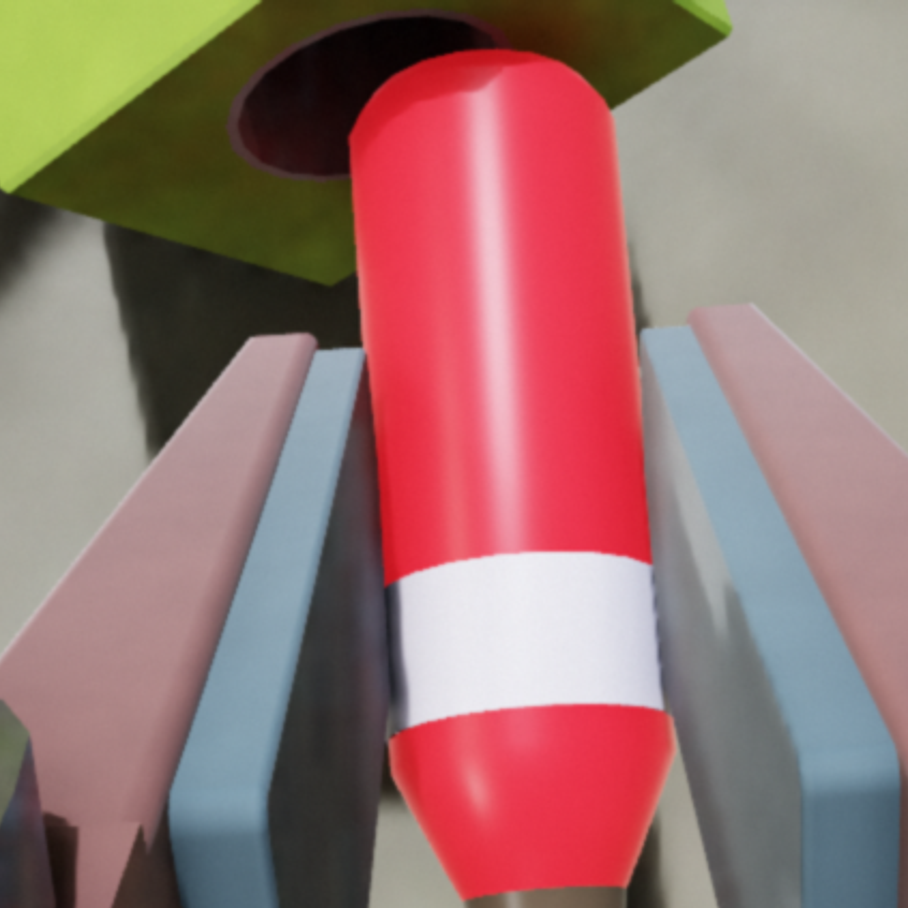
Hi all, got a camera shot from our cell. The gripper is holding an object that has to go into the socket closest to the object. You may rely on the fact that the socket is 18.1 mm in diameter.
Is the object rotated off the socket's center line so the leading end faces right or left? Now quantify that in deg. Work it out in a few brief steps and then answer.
Leading end at (480, 111)
50 mm back along its center line: (541, 862)
If it were straight, that would be at (704, 833)
The difference has a component of 164.5 px left
At about 16.44 px/mm, that's 164.5 / 16.44 = 10.0 mm
Its rear end leans asin(10.0 / 50) = 12° that way, so its leading end points right
Answer: 12 degrees right
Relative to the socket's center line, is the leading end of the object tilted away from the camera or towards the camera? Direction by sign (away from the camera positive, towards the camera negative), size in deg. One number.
1
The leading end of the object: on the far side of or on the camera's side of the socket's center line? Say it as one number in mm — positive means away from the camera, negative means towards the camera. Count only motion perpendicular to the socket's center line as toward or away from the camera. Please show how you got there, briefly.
Leading end at (480, 111), socket at (373, 101)
Gap along the axis ≈ 2.6 mm
Pushed straight in, it lands at (469, 76)
Its miss has a component of 5.8 px away from the camera
Scale that way ≈ 7.8 px/mm
Offset = 5.8 / 7.8 = 0.7 mm
Answer: 0.7
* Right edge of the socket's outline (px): (505, 58)
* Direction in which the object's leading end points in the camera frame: [-0.08, -0.98, 0.20]
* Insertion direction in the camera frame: [-0.28, -0.94, 0.19]
